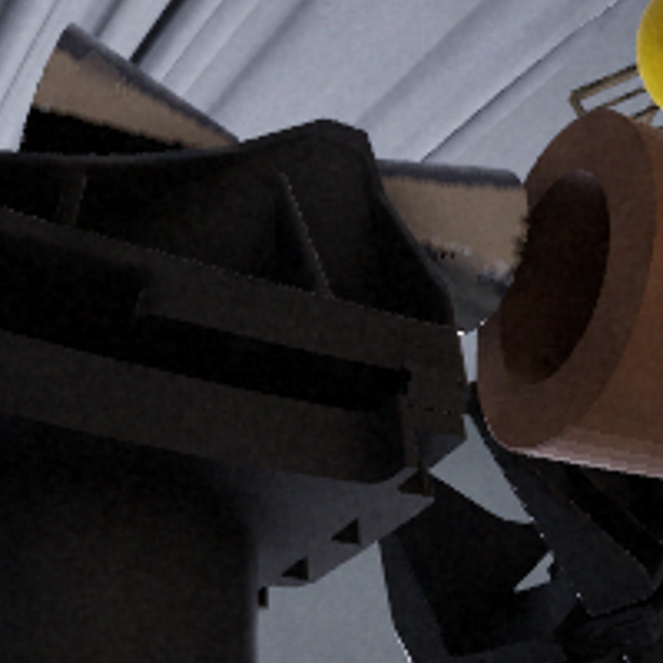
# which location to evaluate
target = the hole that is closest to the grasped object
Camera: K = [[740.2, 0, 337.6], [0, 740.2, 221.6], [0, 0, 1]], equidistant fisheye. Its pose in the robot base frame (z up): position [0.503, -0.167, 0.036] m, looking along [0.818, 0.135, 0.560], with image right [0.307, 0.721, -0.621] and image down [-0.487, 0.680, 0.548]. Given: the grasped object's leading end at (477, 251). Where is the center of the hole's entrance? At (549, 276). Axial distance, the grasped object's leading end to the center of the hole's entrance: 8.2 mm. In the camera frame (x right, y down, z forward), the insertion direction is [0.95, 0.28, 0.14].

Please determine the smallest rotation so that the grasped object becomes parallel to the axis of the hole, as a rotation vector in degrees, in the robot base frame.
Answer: [-7, 4, 5]
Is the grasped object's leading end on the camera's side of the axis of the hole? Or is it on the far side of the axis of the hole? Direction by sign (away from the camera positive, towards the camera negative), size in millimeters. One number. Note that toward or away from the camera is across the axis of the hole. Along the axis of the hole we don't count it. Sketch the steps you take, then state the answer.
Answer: Leading end at (477, 251), hole at (549, 276)
Gap along the axis ≈ 8.2 mm
Pushed straight in, it lands at (505, 259)
Its miss has a component of 46.2 px away from the camera
Scale that way ≈ 1.58 px/mm
Offset = 46.2 / 1.58 = 29.2 mm
Answer: 29.2
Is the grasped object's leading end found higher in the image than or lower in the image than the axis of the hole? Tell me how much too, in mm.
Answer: Higher, 0.9 mm
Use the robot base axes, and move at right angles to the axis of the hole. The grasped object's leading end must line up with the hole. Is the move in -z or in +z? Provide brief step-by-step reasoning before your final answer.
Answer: Move down in the image ≈ 0.9 mm, along [-0.54, 0.45, 0.71]
Move away from the camera ≈ -29.2 mm, along [0.79, 0.00, 0.61]
z: 0.9 × 0.71 + -29.2 × 0.61 = -17.2 mm
Answer: -z
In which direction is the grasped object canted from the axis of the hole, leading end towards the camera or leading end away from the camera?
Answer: Away
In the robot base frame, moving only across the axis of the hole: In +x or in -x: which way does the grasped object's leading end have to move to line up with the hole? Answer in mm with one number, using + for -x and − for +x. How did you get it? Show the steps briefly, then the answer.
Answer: Move down in the image ≈ 0.9 mm, along [-0.54, 0.45, 0.71]
Move away from the camera ≈ -29.2 mm, along [0.79, 0.00, 0.61]
x: 0.9 × -0.54 + -29.2 × 0.79 = -23.6 mm
Answer: 23.6
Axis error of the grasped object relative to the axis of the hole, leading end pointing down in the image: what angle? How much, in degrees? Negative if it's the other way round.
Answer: 2
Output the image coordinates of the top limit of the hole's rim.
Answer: (578, 170)
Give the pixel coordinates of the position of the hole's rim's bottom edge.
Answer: (516, 381)
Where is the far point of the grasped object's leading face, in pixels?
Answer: (442, 240)
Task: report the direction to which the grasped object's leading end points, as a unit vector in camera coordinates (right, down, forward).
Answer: [0.91, 0.31, 0.29]
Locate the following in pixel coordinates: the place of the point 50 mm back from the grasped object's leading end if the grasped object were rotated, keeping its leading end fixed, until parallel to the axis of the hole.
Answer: (294, 197)
